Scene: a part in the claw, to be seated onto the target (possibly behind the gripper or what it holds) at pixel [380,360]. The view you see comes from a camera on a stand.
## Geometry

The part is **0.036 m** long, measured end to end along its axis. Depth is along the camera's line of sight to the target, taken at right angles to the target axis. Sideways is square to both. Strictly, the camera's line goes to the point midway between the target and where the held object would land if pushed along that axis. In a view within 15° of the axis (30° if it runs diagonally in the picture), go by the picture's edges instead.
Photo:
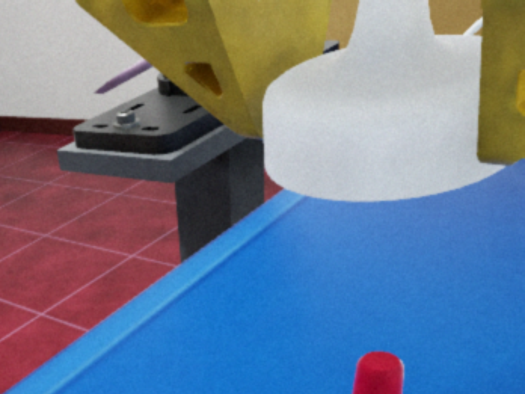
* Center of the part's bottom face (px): [382, 152]
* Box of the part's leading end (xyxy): [265, 111, 518, 201]
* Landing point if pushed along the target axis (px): [363, 354]
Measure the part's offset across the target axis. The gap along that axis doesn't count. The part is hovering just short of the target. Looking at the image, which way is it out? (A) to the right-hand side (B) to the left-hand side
B
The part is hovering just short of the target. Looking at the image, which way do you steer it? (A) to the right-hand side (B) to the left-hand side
A
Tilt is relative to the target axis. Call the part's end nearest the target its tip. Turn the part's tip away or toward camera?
toward
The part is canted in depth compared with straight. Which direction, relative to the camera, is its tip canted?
Away from the camera
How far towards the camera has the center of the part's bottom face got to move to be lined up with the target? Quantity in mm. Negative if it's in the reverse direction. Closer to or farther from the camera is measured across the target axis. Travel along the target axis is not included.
1.6
